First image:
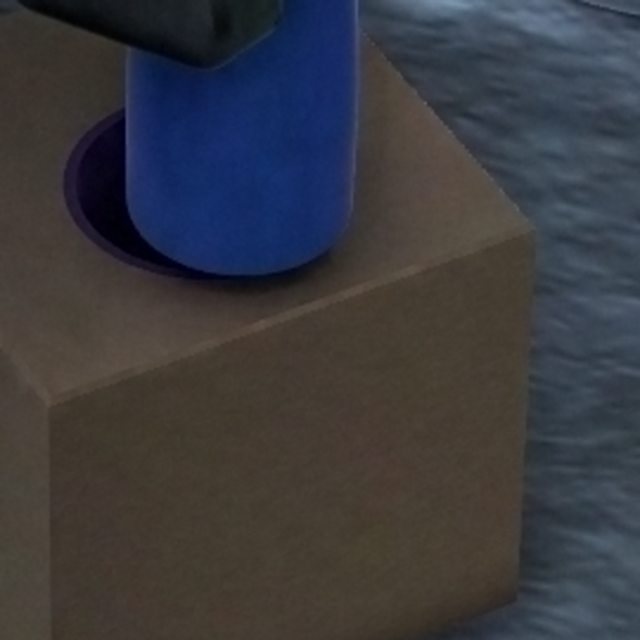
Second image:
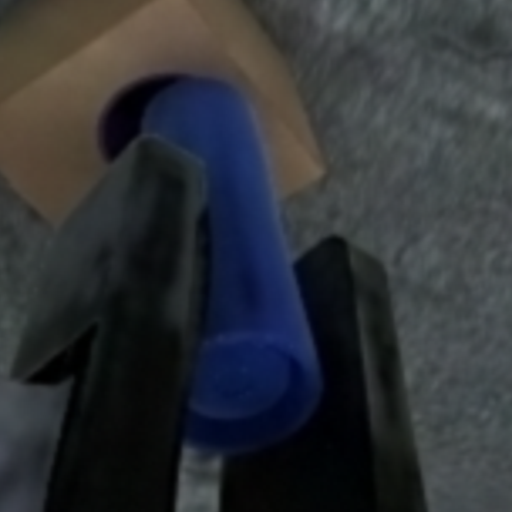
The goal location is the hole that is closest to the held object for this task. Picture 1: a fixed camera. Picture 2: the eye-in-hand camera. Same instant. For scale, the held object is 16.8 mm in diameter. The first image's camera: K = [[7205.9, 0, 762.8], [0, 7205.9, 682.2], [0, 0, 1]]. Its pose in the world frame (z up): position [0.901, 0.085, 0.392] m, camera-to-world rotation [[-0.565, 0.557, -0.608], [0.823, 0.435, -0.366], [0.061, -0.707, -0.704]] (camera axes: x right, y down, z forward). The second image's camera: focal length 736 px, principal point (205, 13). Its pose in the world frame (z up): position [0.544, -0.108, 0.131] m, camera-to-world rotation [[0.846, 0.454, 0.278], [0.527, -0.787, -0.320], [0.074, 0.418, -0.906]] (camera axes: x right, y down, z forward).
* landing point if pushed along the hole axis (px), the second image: (197, 117)
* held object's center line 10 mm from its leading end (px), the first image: (242, 97)
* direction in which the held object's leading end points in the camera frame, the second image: [-0.09, -0.41, 0.91]
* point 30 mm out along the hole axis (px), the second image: (175, 284)
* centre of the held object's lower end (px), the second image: (198, 126)
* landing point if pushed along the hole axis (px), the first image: (239, 225)
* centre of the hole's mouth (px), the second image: (168, 134)
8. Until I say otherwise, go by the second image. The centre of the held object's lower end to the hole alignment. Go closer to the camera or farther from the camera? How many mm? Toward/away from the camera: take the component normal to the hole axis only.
farther, 2.6 mm
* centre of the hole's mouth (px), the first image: (206, 184)
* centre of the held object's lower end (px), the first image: (239, 200)
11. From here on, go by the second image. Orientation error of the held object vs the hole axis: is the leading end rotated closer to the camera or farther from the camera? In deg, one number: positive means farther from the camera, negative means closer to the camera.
0
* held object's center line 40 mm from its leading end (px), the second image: (230, 354)
